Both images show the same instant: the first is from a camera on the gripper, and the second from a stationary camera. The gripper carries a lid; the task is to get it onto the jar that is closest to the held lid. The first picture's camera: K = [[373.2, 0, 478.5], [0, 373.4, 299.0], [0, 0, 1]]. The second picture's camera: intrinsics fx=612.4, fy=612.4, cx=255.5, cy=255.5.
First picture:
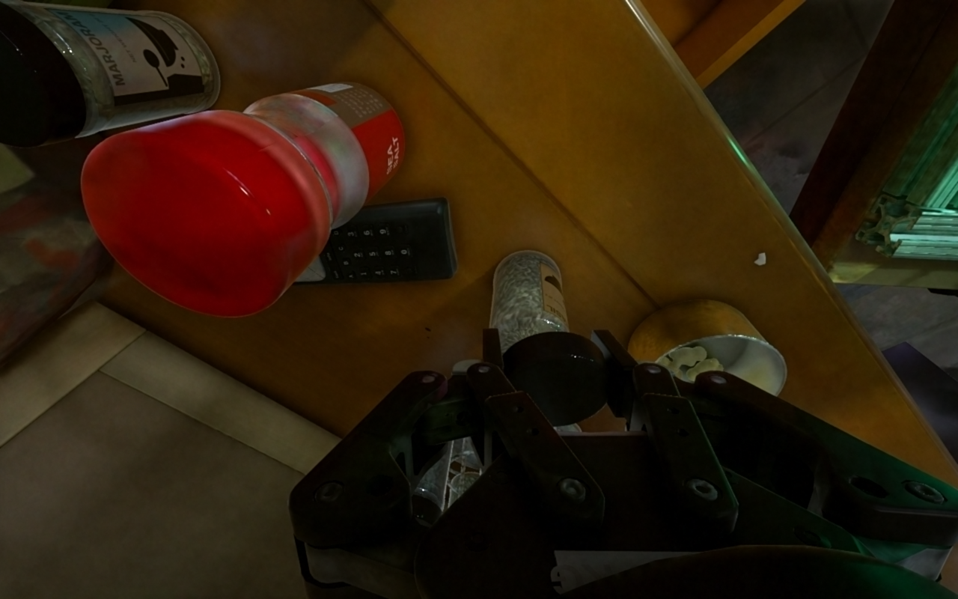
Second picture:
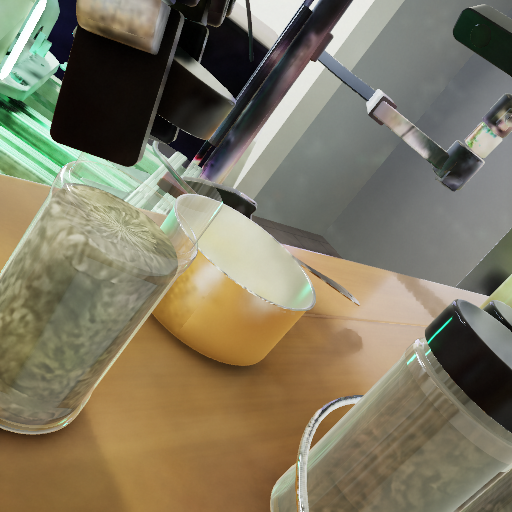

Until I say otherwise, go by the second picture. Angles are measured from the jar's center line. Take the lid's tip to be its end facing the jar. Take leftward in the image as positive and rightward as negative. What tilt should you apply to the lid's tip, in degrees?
-3.6°

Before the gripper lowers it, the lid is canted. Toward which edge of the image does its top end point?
Right

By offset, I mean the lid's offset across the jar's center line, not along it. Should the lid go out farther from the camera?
No

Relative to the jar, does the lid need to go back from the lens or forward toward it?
Forward toward the lens, 9 mm.

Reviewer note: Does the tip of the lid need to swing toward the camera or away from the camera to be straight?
The tip needs to swing 4.4° away from the camera.

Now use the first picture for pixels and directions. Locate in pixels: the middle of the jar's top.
(528, 353)

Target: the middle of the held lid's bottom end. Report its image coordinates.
(550, 370)

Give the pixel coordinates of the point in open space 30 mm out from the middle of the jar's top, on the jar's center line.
(530, 400)

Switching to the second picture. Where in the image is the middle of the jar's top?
(135, 206)

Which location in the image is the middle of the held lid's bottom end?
(144, 86)

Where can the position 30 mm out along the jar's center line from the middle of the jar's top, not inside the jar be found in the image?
(194, 119)

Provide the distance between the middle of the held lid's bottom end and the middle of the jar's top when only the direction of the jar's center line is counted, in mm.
27

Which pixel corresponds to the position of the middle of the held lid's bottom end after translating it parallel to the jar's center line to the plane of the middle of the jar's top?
(94, 166)

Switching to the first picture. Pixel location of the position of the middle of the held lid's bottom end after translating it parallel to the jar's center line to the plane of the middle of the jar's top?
(546, 329)

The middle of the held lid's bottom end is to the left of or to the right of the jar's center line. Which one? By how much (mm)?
9 mm right
